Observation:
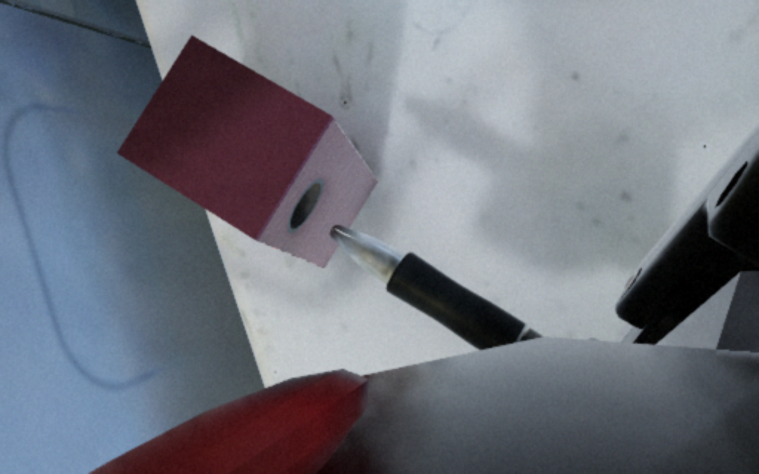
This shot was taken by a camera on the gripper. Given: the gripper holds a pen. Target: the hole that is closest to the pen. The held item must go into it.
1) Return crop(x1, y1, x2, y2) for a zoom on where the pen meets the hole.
crop(260, 100, 520, 360)
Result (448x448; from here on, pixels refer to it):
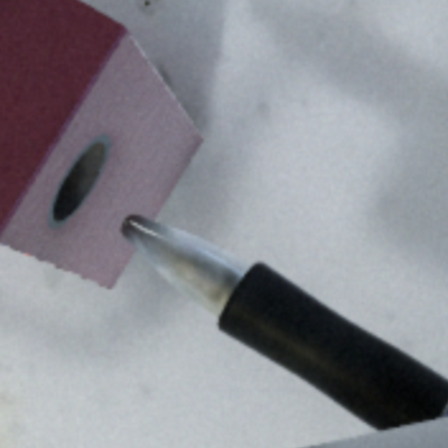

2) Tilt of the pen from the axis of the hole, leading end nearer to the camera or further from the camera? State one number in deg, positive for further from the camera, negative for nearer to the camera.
0

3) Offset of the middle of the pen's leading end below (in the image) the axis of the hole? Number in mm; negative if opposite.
1.5

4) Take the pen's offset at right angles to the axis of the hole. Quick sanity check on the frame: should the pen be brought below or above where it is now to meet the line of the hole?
Above

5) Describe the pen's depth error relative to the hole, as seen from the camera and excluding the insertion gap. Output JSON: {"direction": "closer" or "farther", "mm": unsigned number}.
{"direction": "closer", "mm": 8.0}

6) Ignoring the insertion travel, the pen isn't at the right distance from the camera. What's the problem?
It's too close to the camera.

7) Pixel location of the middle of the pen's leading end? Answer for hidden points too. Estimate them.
x=125, y=222

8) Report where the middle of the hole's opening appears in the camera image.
x=79, y=182

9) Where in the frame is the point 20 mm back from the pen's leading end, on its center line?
x=243, y=296

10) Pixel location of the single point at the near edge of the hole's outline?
x=67, y=174

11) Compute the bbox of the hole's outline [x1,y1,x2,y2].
[53, 142, 105, 221]

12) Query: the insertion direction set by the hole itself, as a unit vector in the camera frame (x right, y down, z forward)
[-0.84, -0.51, 0.19]

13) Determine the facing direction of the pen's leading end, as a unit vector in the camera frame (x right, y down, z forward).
[-0.84, -0.52, 0.18]

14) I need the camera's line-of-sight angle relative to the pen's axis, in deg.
76

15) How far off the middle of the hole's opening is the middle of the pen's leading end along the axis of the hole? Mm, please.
11.3 mm

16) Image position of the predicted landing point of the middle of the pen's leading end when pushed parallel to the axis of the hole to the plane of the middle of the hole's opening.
x=60, y=182

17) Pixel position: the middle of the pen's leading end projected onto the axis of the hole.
x=142, y=220
